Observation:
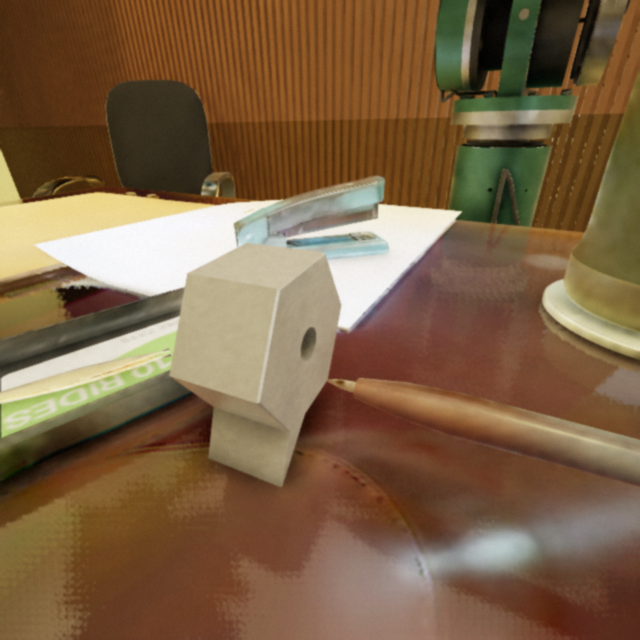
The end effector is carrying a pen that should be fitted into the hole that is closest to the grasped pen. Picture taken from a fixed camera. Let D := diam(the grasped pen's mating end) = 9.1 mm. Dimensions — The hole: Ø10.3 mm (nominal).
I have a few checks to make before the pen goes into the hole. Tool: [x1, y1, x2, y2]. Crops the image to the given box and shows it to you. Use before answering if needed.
[260, 260, 460, 460]
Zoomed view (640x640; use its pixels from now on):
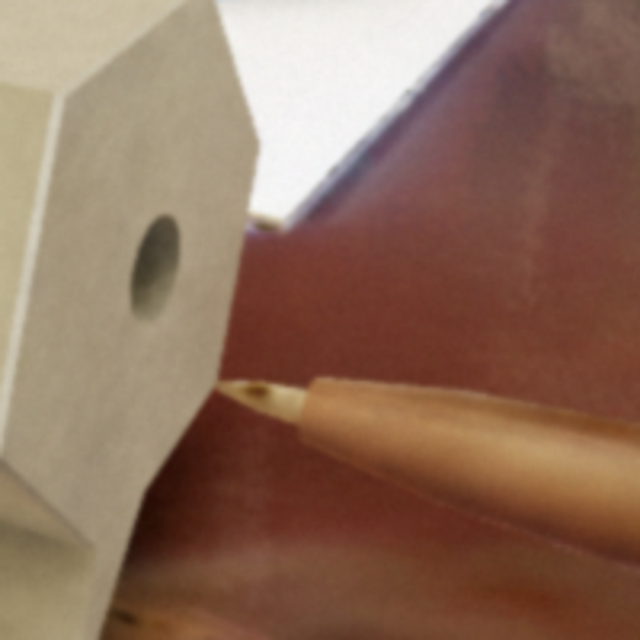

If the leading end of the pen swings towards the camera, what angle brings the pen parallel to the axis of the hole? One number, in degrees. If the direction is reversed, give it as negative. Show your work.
If it were straight, the pen would be seen about 72° from end-on
It's seen about 71° from end-on
Its back end leans 72 - 71 = 1° nearer to the camera, so its leading end points further from the camera
Final answer: +1

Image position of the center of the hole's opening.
(156, 269)

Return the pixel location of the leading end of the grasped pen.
(217, 385)

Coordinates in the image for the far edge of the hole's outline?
(176, 276)

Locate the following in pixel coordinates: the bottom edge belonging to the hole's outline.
(142, 326)

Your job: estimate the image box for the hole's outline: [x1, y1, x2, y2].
[130, 213, 180, 326]

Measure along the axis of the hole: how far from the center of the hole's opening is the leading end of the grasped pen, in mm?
8.0 mm

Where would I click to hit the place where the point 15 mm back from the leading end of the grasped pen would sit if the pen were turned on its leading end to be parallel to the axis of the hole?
(387, 430)
